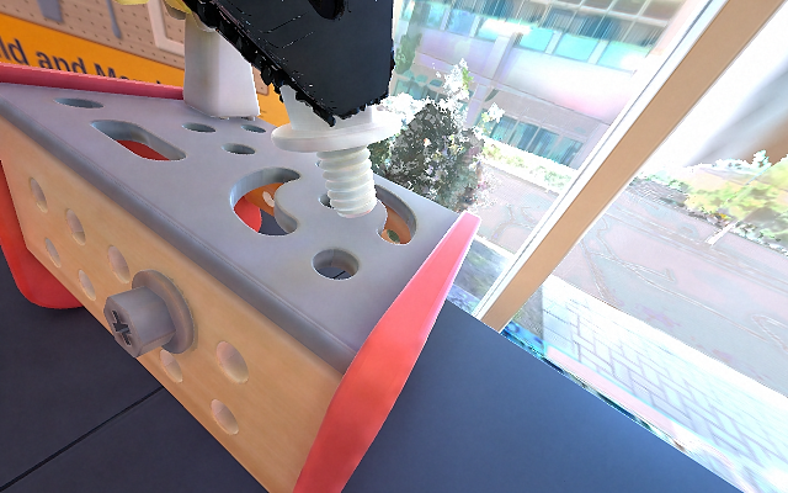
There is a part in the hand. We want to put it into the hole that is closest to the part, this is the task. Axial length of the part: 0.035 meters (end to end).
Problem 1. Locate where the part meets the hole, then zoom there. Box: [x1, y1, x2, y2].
[260, 20, 530, 290]
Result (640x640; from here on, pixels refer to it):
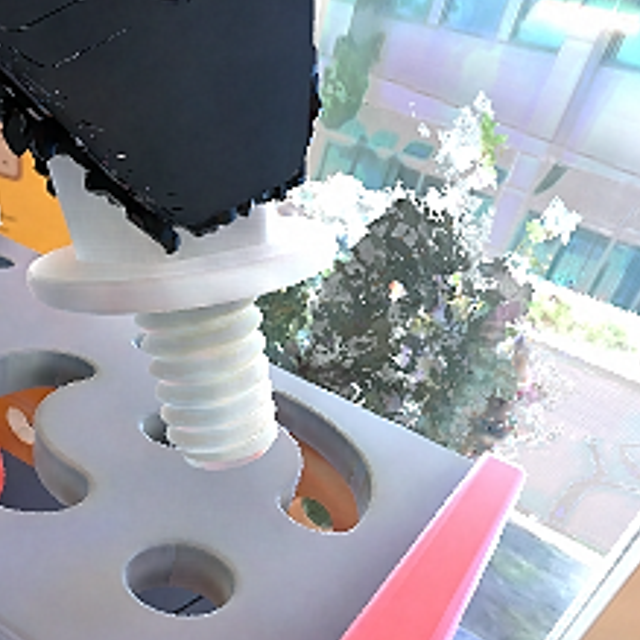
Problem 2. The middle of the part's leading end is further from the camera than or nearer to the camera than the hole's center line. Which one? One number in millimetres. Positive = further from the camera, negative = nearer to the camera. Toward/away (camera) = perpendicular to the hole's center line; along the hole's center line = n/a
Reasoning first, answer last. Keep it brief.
Lower end at [229, 447], hole at [182, 576]
Gap along the axis ≈ 18.1 mm
Pushed straight in, it lands at [205, 548]
Its miss has a component of 31.5 px further from the camera
Scale that way ≈ 4.07 px/mm
Offset = 31.5 / 4.07 = 7.7 mm
Answer: 7.7
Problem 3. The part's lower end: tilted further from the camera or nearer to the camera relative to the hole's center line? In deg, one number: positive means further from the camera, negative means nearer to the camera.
3
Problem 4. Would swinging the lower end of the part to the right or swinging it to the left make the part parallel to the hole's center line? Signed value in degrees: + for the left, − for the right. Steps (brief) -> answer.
Lower end at [229, 447]
20 mm back along its center line: [199, 297]
If it were straight, that would be at [264, 302]
The difference has a component of 64.7 px to the left
At about 8.62 px/mm, that's 64.7 / 8.62 = 7.5 mm
Its top leans asin(7.5 / 20) = 22° that way, so its lower end points to the right
Answer: 22
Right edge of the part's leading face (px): [278, 443]
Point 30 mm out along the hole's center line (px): [224, 380]
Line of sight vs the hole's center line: 50°
